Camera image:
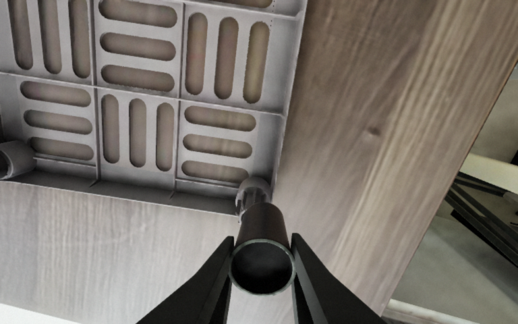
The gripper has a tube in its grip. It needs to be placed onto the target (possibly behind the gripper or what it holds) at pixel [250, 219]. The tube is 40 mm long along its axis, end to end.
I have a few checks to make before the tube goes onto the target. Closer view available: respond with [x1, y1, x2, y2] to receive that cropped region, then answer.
[200, 170, 320, 290]
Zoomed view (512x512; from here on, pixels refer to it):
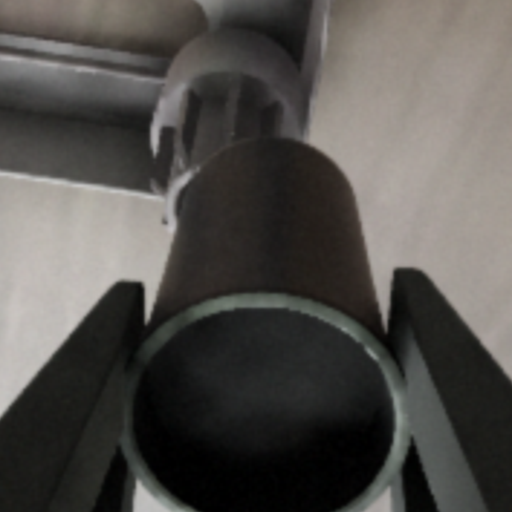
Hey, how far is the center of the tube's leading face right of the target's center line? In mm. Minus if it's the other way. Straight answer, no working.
7.3
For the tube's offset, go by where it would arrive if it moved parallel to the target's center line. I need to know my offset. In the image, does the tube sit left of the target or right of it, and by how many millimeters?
Right of it, 7.3 mm
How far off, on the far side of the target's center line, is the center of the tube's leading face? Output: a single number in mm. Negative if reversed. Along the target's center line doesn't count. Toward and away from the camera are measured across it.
-3.4
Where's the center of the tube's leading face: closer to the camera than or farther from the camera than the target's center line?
closer
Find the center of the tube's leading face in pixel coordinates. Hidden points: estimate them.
[270, 210]
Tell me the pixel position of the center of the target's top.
[215, 209]
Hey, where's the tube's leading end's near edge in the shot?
[279, 131]
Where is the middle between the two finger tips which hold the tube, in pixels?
[266, 318]
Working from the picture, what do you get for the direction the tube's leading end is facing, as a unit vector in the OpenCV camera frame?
[0.03, -0.27, 0.96]
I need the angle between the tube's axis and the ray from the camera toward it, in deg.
29 degrees
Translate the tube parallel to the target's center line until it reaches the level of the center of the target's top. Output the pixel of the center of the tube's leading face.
[271, 192]
